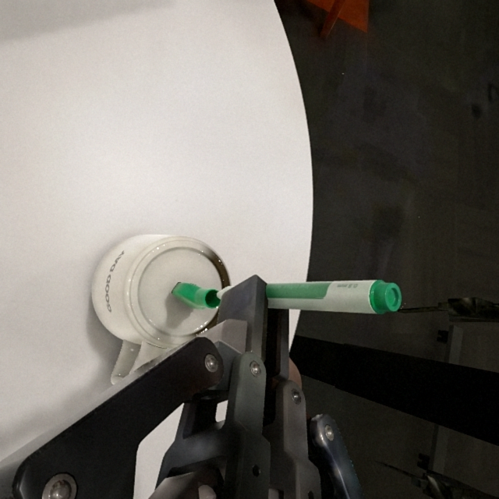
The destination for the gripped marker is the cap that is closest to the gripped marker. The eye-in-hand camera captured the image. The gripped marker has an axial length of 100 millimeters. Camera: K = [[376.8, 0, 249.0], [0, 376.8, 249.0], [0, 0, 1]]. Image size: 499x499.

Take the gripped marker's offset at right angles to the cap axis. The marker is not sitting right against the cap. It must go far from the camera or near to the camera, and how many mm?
Far from the camera, by 6.5 mm.

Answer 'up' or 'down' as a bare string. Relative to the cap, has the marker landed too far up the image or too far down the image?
up

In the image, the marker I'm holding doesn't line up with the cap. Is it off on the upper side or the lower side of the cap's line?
upper

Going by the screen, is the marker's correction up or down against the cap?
The correction is down on the screen.

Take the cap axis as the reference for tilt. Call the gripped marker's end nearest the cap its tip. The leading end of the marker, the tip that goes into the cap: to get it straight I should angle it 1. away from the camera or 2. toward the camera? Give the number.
1

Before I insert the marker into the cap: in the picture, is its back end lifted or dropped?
Lifted

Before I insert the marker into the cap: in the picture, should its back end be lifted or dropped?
Dropped
